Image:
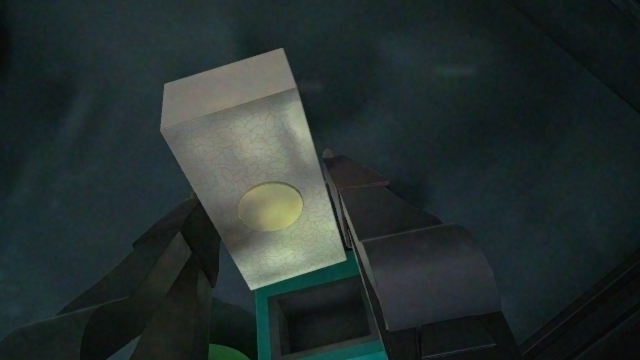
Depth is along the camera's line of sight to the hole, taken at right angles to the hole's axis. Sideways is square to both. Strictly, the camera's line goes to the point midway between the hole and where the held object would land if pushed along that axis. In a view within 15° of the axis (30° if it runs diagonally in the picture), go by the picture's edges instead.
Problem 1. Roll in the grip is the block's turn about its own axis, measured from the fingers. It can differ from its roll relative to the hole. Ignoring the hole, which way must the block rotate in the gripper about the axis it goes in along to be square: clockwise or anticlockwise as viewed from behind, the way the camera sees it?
clockwise

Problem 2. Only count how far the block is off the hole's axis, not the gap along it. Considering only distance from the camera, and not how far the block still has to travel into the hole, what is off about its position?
It is too far from the camera

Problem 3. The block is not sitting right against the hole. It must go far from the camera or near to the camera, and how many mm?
Near to the camera, by 8.8 mm.

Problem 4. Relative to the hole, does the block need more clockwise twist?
Yes.

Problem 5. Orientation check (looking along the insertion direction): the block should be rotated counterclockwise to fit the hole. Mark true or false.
False

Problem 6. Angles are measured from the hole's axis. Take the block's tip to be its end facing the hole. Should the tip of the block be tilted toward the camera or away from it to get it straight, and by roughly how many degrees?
Away from the camera, 2°

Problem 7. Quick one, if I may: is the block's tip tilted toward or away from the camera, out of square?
Toward

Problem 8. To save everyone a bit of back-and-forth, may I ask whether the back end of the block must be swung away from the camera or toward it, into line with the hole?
Toward
